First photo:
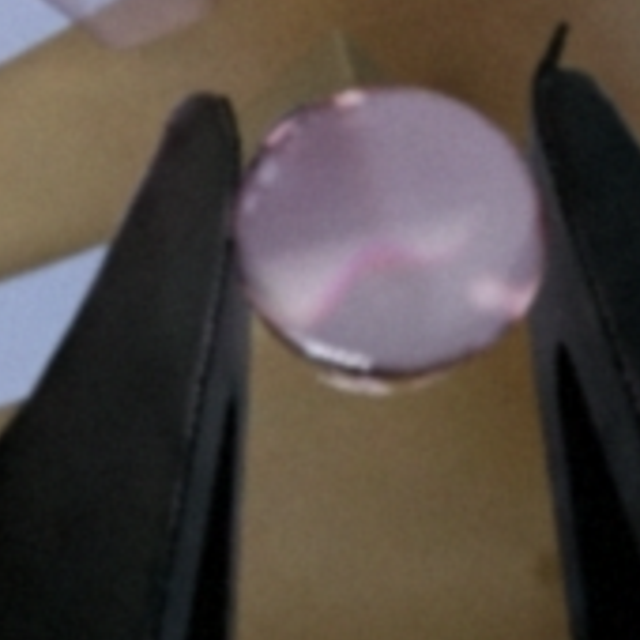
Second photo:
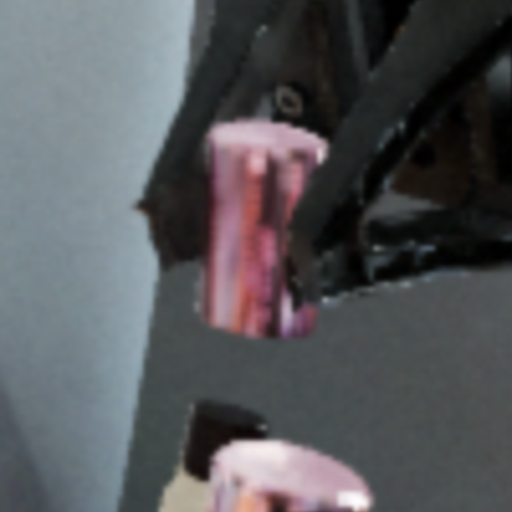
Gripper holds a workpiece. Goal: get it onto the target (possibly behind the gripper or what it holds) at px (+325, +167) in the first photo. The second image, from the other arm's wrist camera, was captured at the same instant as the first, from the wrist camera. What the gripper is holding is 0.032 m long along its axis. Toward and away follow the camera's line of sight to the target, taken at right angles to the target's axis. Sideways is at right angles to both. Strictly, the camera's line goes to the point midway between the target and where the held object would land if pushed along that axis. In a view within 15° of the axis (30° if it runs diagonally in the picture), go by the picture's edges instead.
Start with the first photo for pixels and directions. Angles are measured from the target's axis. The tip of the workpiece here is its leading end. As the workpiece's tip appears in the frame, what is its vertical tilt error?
Tip tilted down

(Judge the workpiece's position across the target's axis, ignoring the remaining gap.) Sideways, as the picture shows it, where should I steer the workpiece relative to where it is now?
Further left

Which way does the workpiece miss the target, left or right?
right

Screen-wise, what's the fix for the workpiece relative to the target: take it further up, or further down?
Take it further up on the screen.

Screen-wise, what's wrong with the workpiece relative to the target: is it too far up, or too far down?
It's too far down on the screen.

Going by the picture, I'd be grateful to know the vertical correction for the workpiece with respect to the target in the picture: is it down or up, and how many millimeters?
Up, 10 mm
